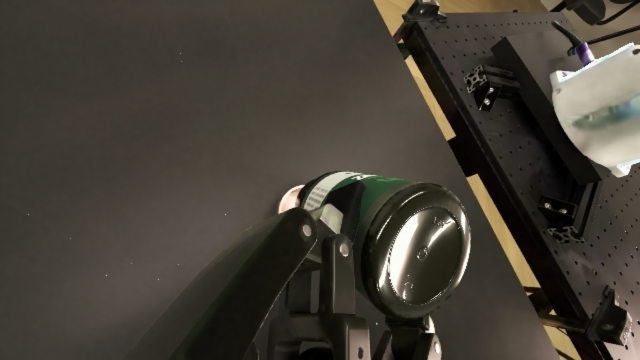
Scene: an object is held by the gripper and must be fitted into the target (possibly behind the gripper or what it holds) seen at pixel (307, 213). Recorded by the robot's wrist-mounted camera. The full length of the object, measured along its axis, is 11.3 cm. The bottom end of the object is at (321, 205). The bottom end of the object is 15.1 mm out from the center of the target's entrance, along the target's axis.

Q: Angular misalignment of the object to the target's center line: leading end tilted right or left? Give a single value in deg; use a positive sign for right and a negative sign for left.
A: -6
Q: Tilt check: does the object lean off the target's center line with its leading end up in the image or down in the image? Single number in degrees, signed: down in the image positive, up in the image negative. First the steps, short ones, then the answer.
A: Leading end at (321, 205)
50 mm back along its center line: (352, 219)
If it were straight, that would be at (346, 188)
The difference has a component of 28.8 px down in the image
At about 1.44 px/mm, that's 28.8 / 1.44 = 20.0 mm
Its rear end leans asin(20.0 / 50) = 24° that way, so its leading end points up in the image
Answer: -24
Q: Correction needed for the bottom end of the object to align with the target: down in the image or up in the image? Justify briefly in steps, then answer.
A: Leading end at (321, 205), target at (307, 213)
Gap along the axis ≈ 15.1 mm
Pushed straight in, it lands at (315, 209)
Its miss has a component of 4.6 px up in the image
Scale that way ≈ 1.08 px/mm
Offset = 4.6 / 1.08 = 4.3 mm
Answer: down
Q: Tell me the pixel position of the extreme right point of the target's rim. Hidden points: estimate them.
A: (333, 214)
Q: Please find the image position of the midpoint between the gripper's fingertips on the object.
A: (382, 222)
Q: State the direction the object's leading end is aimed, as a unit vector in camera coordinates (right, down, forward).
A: [-0.42, -0.10, 0.90]
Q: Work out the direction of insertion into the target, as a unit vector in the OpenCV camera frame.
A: [-0.34, 0.32, 0.89]
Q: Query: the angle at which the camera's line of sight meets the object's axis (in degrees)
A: 28°
